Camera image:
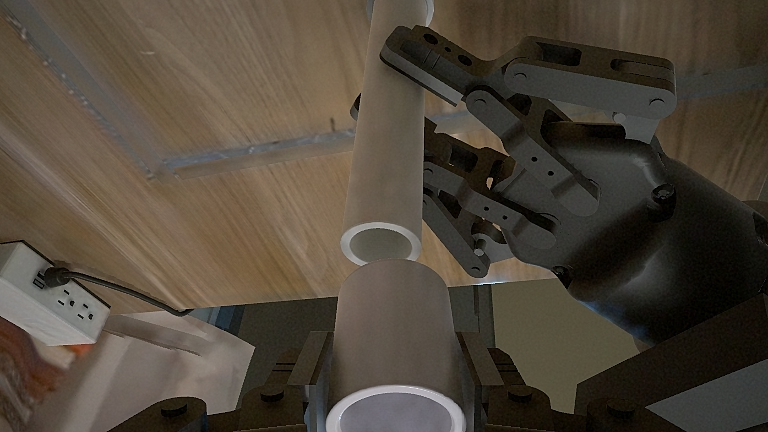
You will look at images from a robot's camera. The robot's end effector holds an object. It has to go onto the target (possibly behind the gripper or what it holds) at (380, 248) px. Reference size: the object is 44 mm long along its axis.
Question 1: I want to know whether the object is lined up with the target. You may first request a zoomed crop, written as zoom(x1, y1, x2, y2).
zoom(200, 62, 570, 432)
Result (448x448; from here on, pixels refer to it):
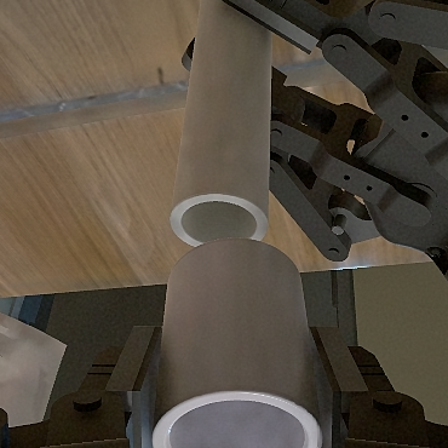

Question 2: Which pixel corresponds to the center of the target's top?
(218,225)

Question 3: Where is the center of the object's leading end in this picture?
(234,287)

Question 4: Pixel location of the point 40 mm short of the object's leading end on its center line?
(236,428)

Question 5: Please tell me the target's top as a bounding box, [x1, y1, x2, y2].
[169, 195, 267, 252]

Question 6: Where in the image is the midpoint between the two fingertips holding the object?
(235,375)

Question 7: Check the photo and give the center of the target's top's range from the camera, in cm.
17.7 cm

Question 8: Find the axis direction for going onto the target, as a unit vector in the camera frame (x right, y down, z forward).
[0.06, -0.78, 0.63]

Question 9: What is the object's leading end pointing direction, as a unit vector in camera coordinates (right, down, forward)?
[0.00, -0.58, 0.81]

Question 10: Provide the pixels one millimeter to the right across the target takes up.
3.7

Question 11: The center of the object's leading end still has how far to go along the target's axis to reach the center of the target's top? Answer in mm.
19 mm

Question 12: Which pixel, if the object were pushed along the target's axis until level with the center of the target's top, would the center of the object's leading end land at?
(238,226)

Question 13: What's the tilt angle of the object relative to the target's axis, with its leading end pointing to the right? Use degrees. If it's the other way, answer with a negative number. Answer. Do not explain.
-3

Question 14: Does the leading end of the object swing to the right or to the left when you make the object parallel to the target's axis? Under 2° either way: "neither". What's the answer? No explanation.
right

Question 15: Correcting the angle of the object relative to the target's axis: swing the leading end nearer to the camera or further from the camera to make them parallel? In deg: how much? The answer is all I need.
nearer, 15°
